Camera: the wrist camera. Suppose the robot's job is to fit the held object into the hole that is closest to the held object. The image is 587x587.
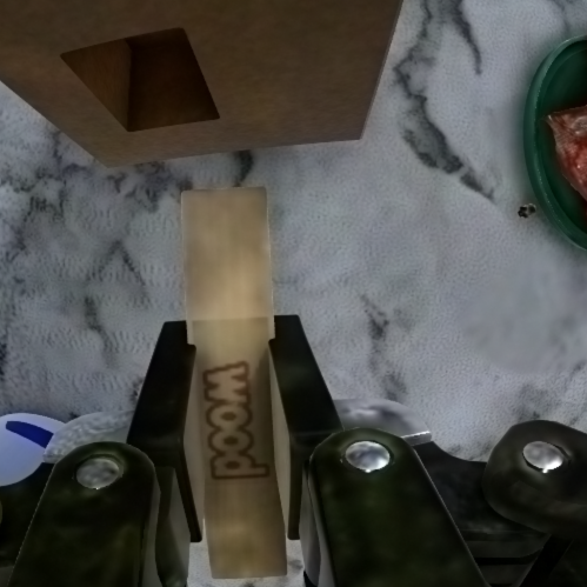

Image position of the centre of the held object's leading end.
(226, 201)
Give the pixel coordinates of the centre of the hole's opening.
(149, 89)
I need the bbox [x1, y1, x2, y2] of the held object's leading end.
[180, 185, 266, 214]
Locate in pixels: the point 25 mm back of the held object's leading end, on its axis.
(233, 328)
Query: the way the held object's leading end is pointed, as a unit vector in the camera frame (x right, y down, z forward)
[-0.06, -0.99, 0.09]
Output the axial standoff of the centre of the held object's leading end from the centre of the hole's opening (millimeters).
15.0
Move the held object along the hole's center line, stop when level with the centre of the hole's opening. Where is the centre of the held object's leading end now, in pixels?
(223, 133)
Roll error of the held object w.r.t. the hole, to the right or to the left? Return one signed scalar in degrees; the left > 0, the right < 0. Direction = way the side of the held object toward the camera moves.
-6.6
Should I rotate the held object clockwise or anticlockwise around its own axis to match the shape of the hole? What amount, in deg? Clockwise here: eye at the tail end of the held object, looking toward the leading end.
6.6° anticlockwise
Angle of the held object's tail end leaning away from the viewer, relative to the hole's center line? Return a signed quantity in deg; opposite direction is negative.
4.7
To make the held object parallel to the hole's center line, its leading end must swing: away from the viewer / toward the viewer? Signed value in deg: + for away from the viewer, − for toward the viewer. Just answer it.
4.7
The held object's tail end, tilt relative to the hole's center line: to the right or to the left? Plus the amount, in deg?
0.4° left
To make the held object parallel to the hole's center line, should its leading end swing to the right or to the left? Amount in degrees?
0.4° left
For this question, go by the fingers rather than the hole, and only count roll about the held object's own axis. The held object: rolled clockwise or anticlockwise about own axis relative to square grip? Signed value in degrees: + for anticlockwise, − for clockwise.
1.6
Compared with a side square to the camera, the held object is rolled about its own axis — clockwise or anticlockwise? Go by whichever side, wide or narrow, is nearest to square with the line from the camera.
anticlockwise
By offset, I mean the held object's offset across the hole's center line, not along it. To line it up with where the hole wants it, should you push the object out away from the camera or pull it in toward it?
Pull in
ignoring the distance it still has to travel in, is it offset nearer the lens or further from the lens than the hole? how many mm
further from the lens, 18.8 mm
